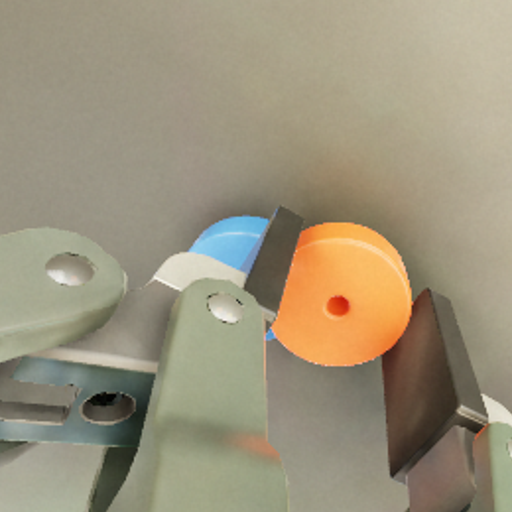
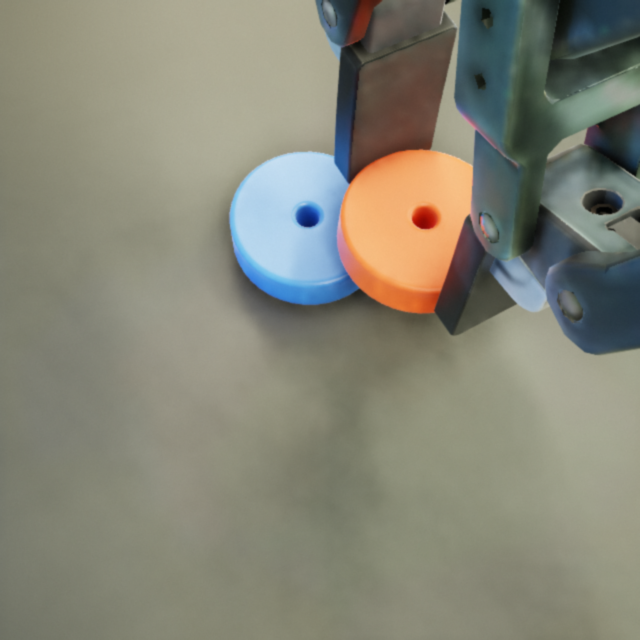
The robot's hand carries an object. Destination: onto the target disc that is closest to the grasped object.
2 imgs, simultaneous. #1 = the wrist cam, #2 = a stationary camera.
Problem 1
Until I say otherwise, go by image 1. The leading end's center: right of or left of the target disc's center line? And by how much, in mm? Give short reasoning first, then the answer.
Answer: Leading end at (338, 284), target disc at (245, 291)
Gap along the axis ≈ 2.0 mm
Pushed straight on, it lands at (339, 279)
Its miss has a component of 87.9 px right
Scale that way ≈ 3.88 px/mm
Offset = 87.9 / 3.88 = 22.7 mm
So: right, 22.7 mm
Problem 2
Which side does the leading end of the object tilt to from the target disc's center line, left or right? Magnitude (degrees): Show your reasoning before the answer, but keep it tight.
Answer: Leading end at (338, 284)
10 mm back along its center line: (337, 307)
If it were straight, that would be at (336, 309)
The difference has a component of 1.0 px right
At about 4.29 px/mm, that's 1.0 / 4.29 = 0.2 mm
Its tail end leans asin(0.2 / 10) = 1° that way, so its leading end points left
So: left, 1°
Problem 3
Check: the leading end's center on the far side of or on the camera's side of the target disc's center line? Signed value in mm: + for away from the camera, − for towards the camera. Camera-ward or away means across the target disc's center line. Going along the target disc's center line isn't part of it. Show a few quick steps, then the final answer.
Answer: Image 1: leading end at (338, 284), target disc at (245, 291)
Image 2: leading end at (416, 243), target disc at (307, 215)
Let g be the gap along the axis, d the offset away from image 1's camera, and s the offset to the right in image 1
s ≈ 22.7 mm
In image 1 it looks -9.3 mm out along the axis: 0.62 g + 0.78 d - 0.12 s = -9.3
In image 2 it looks -6.2 mm out along the axis: 0.54 g - 0.6 d - 0.59 s = -6.2
Solving: g = 2.1 mm, d = -10.1 mm
So: -10.1
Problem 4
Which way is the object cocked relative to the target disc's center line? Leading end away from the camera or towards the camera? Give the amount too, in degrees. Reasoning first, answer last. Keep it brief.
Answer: If it were straight, the object would be seen about 35° from end-on
It's seen about 32° from end-on
Its tail end leans 35 - 32 = 3° towards the camera, so its leading end points away from the camera
So: away, 3°
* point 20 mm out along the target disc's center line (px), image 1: (223, 345)
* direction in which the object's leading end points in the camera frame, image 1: [-0.01, -0.36, 0.93]
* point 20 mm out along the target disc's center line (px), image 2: (307, 161)
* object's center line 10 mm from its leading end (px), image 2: (424, 217)
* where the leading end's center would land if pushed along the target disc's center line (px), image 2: (415, 248)
